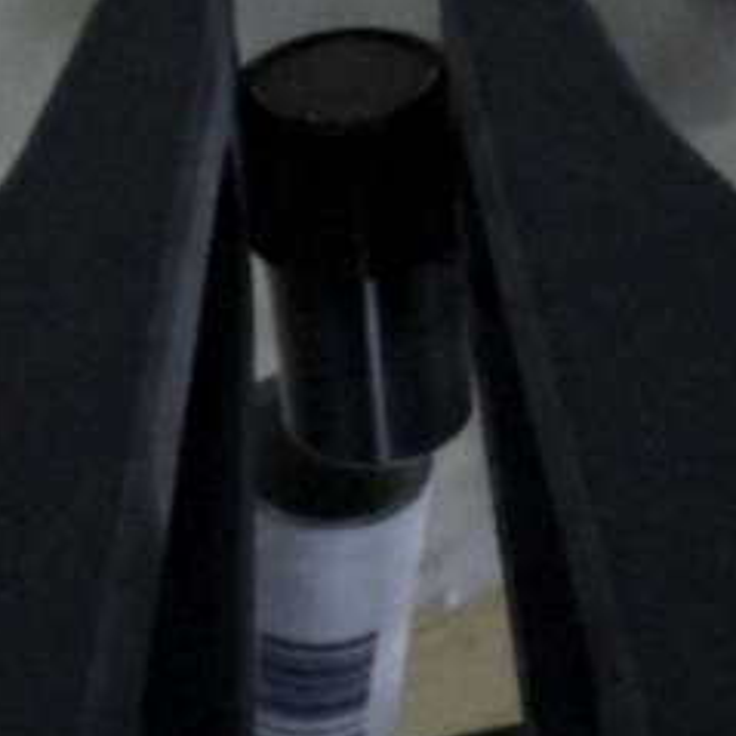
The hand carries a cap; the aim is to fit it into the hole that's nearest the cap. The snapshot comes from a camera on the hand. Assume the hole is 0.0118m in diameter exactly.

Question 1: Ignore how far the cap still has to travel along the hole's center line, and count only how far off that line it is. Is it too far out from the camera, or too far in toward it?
Too far in toward the camera, 1 mm.
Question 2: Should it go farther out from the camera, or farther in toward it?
Farther out from the camera, 1 mm.
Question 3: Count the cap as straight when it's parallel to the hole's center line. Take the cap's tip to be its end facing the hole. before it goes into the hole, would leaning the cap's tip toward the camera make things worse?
yes
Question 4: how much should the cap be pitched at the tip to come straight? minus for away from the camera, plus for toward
-11°
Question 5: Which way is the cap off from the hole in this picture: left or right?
right
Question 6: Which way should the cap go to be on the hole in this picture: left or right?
left
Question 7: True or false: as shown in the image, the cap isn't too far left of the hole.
True
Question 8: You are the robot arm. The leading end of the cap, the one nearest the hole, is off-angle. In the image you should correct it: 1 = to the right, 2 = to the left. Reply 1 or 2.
2
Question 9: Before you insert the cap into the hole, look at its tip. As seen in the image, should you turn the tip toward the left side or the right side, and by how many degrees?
The left side, 11 degrees
